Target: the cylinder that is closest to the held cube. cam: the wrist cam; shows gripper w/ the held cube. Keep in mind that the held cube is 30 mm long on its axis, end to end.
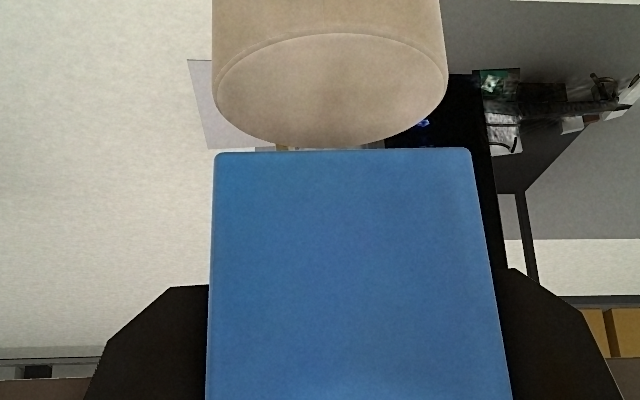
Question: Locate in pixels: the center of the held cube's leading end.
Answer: (337, 212)
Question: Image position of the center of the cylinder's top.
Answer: (330, 100)
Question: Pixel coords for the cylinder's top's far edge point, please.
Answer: (333, 151)
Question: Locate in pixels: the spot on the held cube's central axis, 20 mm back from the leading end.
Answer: (347, 376)
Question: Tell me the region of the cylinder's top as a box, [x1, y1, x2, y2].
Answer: [211, 32, 449, 151]
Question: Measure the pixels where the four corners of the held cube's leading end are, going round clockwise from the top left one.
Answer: (212, 149), (472, 143), (430, 260), (233, 265)
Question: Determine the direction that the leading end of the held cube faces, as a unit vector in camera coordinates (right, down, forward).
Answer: [-0.04, -0.87, 0.50]
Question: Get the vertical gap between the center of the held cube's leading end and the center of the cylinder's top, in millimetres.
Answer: 14.5 mm
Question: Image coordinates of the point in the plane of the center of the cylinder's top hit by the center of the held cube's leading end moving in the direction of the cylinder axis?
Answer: (330, 107)
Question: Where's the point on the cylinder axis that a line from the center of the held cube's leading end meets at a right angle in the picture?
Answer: (337, 207)
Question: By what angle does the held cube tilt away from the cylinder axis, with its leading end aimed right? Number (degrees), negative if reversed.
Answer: 0
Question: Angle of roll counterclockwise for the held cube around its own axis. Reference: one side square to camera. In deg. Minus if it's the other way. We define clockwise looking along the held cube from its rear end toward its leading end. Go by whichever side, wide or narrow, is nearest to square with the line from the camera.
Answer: -4
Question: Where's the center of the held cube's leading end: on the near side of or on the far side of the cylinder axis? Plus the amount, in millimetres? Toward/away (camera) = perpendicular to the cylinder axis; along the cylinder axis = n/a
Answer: far side, 1.8 mm
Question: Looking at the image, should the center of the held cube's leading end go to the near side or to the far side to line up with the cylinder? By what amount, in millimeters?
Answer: near side, 1.8 mm
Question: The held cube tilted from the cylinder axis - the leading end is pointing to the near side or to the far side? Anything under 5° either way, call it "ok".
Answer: far side
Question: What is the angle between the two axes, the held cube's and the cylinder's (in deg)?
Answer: 8°
